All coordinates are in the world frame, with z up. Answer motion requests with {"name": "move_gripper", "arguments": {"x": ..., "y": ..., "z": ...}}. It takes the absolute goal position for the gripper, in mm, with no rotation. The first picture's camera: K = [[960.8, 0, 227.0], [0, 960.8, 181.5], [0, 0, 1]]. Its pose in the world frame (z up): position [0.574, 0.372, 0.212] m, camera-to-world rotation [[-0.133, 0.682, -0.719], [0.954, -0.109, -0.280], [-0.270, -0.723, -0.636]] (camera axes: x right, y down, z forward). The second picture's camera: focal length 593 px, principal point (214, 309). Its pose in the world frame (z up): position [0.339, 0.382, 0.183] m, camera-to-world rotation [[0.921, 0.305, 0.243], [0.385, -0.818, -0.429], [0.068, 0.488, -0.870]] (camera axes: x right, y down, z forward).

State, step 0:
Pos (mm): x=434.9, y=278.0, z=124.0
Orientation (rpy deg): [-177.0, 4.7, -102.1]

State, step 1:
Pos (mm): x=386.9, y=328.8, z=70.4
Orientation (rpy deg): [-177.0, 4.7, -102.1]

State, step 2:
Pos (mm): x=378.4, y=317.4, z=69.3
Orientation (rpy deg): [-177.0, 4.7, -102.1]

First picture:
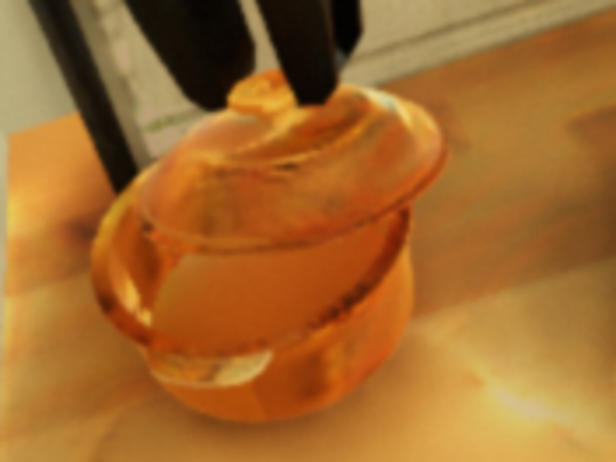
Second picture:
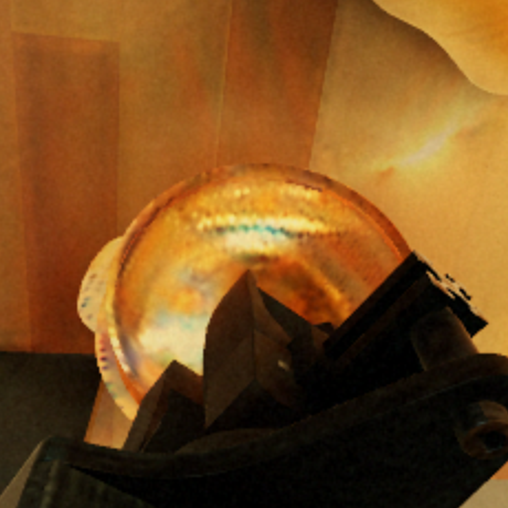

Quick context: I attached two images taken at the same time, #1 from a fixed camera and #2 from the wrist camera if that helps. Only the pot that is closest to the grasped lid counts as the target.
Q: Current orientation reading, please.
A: [-177.0, 4.7, -102.1]
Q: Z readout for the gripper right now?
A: 69.3
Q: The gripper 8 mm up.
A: {"name": "move_gripper", "arguments": {"x": 378.4, "y": 317.4, "z": 77.3}}
